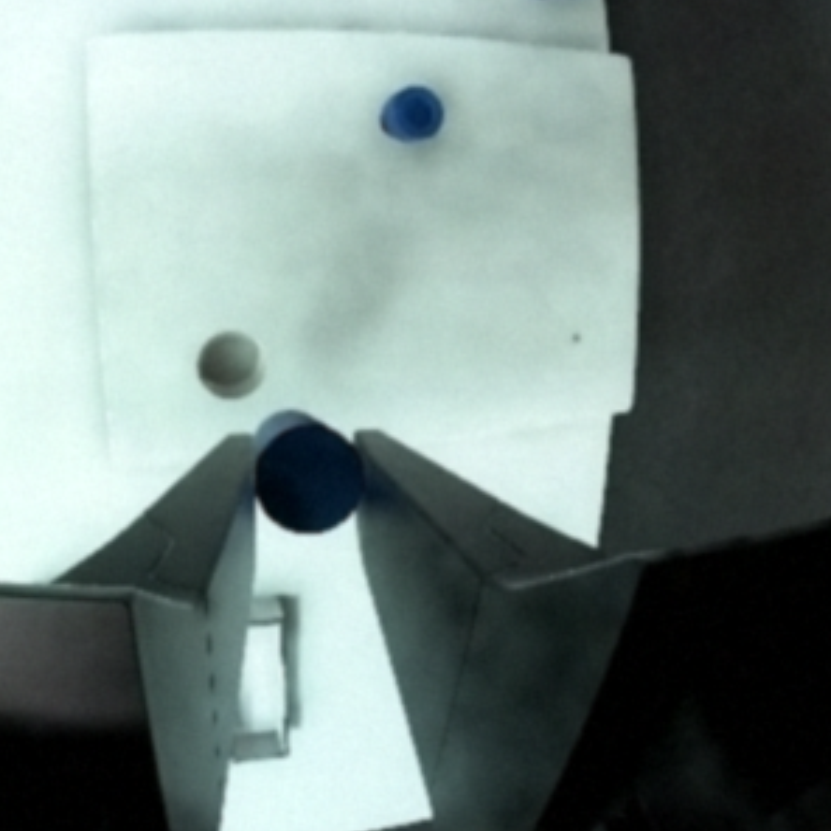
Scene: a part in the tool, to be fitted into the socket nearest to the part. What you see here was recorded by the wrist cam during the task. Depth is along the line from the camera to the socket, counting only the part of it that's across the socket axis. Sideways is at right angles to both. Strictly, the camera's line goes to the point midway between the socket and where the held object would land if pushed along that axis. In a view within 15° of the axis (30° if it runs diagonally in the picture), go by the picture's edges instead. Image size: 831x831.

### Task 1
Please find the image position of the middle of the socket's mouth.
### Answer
(232, 365)
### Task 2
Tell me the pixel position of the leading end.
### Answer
(289, 447)
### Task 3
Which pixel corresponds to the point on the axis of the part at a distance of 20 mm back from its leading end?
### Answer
(296, 458)
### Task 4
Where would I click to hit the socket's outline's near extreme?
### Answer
(215, 335)
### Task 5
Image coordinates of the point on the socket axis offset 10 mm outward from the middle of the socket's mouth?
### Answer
(237, 374)
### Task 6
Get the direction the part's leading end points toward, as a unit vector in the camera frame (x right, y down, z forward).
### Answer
[-0.01, 0.06, 1.00]
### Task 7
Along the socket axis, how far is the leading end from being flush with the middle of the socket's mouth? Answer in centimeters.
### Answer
Unclear when looking along the axis: probably 2.00 to 3.70 cm. A look from the side would help.
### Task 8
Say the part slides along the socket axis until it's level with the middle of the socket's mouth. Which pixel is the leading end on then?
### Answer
(270, 415)
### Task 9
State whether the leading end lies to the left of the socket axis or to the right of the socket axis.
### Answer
right
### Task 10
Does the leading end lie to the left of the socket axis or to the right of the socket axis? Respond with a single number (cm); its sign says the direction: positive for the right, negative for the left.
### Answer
+0.20
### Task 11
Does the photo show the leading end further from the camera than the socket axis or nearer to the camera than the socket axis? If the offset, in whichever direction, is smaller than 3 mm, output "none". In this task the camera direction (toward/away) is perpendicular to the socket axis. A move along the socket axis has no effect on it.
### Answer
further
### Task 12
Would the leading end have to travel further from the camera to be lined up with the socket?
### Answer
no
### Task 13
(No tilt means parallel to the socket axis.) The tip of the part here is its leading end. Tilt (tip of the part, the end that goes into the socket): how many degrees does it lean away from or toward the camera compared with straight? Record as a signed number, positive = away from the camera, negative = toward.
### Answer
14.6°
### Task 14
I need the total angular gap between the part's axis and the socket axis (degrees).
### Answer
14.6
